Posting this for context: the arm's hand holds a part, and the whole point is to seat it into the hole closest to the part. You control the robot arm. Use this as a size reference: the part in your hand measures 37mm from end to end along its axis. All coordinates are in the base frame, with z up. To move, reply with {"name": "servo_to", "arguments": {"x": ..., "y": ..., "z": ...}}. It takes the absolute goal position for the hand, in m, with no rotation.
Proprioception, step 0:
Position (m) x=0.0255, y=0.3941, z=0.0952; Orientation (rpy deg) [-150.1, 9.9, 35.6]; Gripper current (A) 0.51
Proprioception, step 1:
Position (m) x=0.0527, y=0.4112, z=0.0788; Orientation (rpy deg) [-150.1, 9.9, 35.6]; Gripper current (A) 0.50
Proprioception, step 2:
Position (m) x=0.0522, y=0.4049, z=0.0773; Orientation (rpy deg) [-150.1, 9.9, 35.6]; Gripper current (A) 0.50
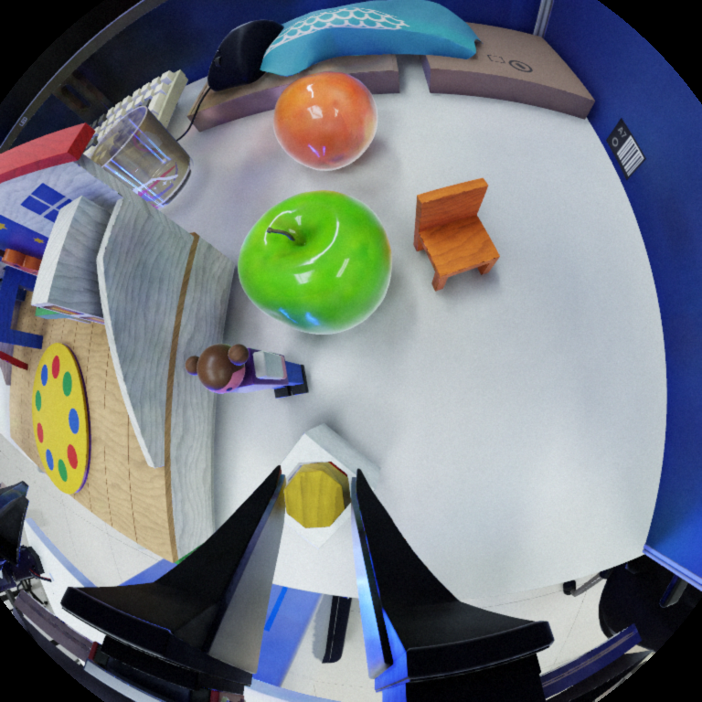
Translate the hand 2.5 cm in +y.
{"name": "servo_to", "arguments": {"x": 0.0522, "y": 0.4299, "z": 0.0773}}
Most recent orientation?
[-150.1, 9.9, 35.6]
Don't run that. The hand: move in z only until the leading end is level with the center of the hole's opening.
{"name": "servo_to", "arguments": {"x": 0.0522, "y": 0.4049, "z": 0.0567}}
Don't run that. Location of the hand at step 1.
x=0.0527, y=0.4112, z=0.0788
